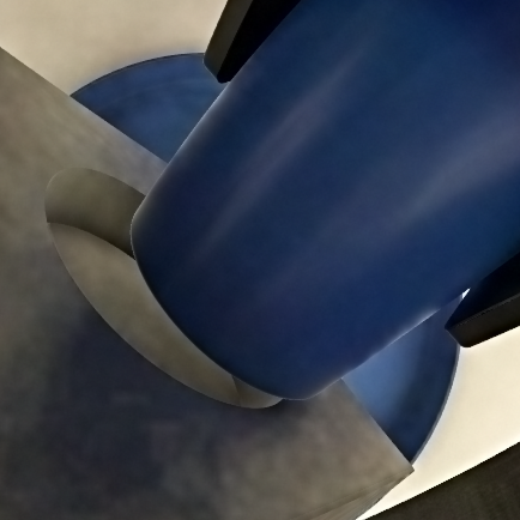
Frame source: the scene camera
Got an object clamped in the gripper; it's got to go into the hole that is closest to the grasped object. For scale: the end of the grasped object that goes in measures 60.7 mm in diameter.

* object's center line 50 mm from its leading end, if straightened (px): (393,142)
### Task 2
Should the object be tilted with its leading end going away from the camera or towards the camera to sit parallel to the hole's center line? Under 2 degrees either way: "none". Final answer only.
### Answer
towards
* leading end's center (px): (229,300)
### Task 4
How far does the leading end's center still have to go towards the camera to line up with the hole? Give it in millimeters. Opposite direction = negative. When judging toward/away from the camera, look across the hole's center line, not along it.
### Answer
7.5
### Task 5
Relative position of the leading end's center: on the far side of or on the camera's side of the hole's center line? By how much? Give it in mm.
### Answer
far side, 7.5 mm
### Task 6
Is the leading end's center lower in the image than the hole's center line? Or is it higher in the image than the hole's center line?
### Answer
lower
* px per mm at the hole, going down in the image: 4.7
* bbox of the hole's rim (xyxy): [45, 168, 288, 408]
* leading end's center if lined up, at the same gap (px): (183,270)
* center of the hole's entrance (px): (176,278)
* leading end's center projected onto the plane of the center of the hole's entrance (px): (222,307)
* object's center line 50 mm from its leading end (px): (394,141)
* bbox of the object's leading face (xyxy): [127, 208, 319, 403]
